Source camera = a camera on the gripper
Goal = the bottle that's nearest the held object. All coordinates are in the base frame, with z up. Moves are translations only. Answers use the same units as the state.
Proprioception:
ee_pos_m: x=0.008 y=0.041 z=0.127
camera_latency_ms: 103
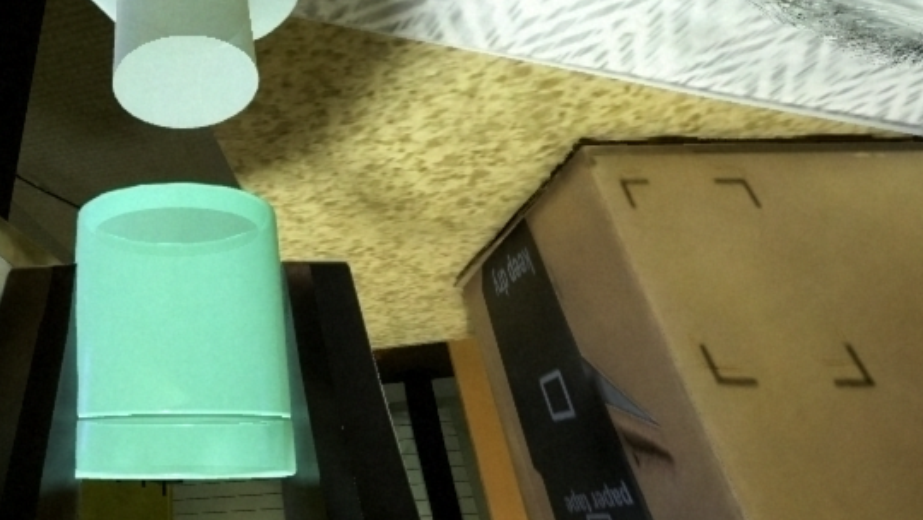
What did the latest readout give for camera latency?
103 ms
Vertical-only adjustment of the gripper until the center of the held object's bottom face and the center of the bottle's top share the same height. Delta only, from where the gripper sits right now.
x=0.000 y=0.000 z=-0.014
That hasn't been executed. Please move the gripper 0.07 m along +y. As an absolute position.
x=0.008 y=0.111 z=0.127
